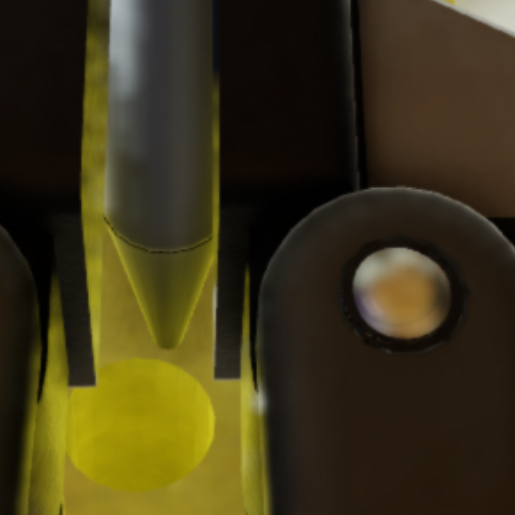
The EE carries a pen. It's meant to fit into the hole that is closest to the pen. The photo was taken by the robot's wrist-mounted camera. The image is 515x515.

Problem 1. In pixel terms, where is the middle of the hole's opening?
x=138, y=423
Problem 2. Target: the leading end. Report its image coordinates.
x=168, y=337
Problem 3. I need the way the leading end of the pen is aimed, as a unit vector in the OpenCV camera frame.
[-0.07, 0.68, 0.73]
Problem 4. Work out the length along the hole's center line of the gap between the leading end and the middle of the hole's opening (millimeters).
3.3 mm
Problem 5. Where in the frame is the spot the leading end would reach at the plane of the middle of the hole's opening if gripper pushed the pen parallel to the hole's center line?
x=167, y=359
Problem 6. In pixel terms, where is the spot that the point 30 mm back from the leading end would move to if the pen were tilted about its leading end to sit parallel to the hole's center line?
x=170, y=105
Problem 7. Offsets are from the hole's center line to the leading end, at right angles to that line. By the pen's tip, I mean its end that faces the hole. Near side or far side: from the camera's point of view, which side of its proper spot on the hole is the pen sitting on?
Far side
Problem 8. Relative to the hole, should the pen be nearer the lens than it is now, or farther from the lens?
Nearer
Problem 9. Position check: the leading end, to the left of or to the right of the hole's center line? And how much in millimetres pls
right, 2.5 mm
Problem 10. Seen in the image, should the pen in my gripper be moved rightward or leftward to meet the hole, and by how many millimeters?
Leftward, 2.5 mm
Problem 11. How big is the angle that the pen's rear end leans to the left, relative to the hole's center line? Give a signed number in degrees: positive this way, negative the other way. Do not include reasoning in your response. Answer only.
1
